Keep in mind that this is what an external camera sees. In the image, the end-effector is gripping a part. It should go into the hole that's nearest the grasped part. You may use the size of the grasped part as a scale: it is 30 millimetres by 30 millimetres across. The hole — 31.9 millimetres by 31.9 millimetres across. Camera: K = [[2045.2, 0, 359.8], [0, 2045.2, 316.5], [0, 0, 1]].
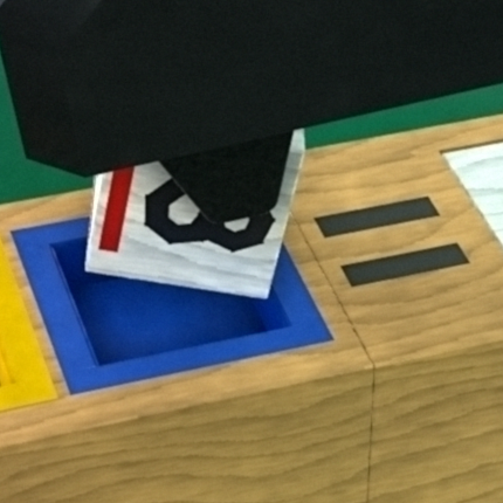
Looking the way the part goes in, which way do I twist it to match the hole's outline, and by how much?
Counterclockwise, 18°
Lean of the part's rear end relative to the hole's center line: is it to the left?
No
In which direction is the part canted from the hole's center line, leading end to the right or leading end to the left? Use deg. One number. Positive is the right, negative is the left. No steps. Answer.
-11
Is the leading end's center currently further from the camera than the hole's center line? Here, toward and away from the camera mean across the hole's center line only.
Yes
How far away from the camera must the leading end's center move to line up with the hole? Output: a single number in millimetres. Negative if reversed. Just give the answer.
-7
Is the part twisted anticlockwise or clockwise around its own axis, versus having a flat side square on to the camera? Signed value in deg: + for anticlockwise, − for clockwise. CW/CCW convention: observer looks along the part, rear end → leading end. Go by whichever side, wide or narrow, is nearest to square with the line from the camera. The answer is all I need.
6
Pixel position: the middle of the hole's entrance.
[167, 284]
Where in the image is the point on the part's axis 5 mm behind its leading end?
[184, 208]
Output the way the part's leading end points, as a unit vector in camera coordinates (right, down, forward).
[-0.23, 0.76, 0.60]
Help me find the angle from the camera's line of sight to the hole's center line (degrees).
51
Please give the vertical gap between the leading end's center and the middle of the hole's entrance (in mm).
6
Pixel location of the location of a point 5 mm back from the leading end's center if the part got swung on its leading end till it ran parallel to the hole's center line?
[178, 208]
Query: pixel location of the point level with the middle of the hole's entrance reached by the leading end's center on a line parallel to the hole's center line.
[179, 258]
